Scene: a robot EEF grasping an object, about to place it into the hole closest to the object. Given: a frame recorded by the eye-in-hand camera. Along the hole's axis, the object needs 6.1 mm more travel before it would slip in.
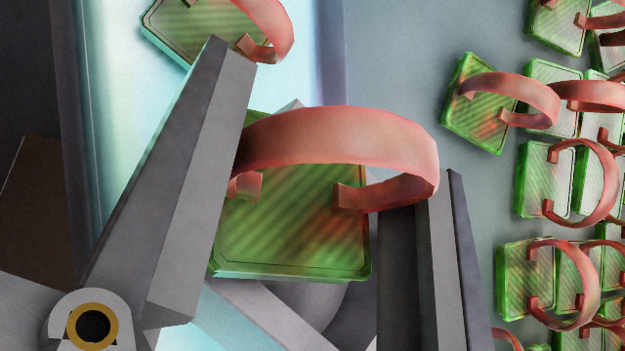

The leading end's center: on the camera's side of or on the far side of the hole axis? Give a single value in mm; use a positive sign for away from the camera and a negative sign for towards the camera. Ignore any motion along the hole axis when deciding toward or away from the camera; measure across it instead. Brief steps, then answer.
Leading end at (279, 202), hole at (336, 254)
Gap along the axis ≈ 6.1 mm
Pushed straight in, it lands at (268, 207)
Its miss has a component of 52.3 px towards the camera
Scale that way ≈ 2.95 px/mm
Offset = 52.3 / 2.95 = 17.7 mm
Final answer: -17.7
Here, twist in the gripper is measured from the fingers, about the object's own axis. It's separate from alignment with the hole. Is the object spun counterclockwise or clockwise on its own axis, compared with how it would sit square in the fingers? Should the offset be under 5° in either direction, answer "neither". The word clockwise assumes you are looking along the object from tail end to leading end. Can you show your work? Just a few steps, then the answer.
Across its leading end, its midline runs from (279, 132) to (280, 281)
Square in the fingers, that would run from (298, 139) to (257, 275)
So it's rolled about 17° counterclockwise
Final answer: counterclockwise
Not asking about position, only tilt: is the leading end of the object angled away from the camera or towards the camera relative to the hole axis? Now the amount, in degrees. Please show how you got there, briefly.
If it were straight, the object would be seen about 32° from end-on
It's seen about 31° from end-on
Its tail end leans 32 - 31 = 1° towards the camera, so its leading end points away from the camera
Final answer: away, 1°
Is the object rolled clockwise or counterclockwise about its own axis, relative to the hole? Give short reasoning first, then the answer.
Across its leading end, its midline runs from (279, 132) to (280, 281)
Matched to the hole, that would run from (315, 150) to (237, 264)
So it's rolled about 34° counterclockwise
Final answer: counterclockwise
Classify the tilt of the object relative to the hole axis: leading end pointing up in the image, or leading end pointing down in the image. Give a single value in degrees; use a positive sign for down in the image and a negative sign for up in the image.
+5
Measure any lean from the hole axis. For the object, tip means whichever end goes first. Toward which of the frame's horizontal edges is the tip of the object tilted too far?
Toward the bottom edge
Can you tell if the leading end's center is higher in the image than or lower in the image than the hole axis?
higher
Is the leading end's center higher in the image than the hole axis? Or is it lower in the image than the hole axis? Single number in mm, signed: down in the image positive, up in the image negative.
-17.9
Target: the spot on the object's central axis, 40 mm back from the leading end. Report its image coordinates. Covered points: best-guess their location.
(365, 152)
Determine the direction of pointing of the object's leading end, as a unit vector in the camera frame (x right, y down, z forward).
[-0.50, 0.30, 0.81]
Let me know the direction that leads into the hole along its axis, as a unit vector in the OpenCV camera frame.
[-0.54, 0.23, 0.81]
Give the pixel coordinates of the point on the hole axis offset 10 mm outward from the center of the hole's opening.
(356, 249)
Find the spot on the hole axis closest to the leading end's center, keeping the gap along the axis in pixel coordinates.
(348, 251)
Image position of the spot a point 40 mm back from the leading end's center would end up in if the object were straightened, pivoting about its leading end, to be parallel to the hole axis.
(374, 166)
